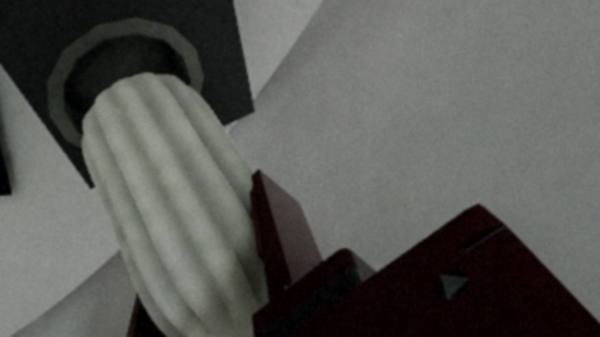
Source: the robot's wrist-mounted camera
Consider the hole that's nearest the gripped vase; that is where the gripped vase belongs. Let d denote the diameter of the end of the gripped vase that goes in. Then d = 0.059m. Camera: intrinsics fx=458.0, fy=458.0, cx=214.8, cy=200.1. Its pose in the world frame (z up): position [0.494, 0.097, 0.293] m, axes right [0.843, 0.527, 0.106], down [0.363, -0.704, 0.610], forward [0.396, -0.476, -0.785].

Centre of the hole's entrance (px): [129, 95]
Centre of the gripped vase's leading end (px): [135, 112]
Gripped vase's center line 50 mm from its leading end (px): [180, 195]
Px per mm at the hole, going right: 2.2
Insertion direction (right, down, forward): [-0.39, -0.70, 0.60]
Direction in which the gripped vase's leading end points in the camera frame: [-0.45, -0.76, 0.46]
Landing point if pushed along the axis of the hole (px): [131, 103]
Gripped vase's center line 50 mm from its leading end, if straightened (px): [171, 186]
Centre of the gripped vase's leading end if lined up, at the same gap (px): [133, 103]
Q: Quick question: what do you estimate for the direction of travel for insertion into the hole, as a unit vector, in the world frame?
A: [-0.34, 0.00, -0.94]
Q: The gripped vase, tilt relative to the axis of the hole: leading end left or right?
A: Left
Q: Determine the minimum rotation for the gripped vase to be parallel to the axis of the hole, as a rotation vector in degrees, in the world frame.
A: [-4, -8, 2]
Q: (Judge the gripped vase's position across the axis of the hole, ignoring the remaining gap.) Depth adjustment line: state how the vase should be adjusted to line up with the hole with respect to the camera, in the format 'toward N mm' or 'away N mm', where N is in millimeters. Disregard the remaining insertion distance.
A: toward 4.7 mm
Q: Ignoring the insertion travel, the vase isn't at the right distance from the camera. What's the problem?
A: It's too far from the camera.
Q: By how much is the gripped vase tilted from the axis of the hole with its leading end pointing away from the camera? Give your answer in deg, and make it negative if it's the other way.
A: -9
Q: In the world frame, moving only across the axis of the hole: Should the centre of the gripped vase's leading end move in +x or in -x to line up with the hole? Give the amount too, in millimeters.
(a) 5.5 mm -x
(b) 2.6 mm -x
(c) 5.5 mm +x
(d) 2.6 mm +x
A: b
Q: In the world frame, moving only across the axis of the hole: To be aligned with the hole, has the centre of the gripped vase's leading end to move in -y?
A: No
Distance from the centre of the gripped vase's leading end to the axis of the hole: 4.8 mm
